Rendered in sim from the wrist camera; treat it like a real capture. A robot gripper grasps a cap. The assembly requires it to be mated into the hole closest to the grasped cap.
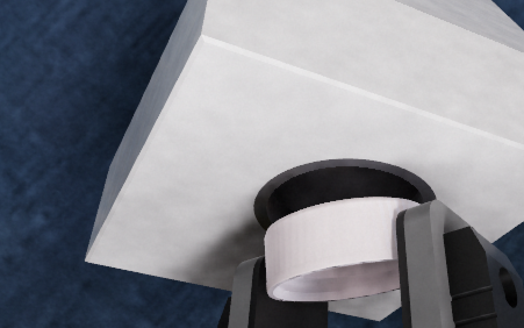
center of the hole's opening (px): (345, 211)
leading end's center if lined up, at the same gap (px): (346, 240)
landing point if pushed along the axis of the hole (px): (345, 193)
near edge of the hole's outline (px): (344, 166)
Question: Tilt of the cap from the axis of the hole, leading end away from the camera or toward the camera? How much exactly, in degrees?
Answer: 13° toward
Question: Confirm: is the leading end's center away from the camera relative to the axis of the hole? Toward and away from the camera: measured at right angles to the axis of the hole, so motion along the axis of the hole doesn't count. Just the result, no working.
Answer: no
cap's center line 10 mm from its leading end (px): (353, 275)
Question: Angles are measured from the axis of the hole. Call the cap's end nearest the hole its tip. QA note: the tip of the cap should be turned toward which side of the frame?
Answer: Right
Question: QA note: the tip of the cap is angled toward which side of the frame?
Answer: Left
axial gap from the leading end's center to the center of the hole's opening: 6.6 mm
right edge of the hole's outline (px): (424, 209)
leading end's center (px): (346, 222)
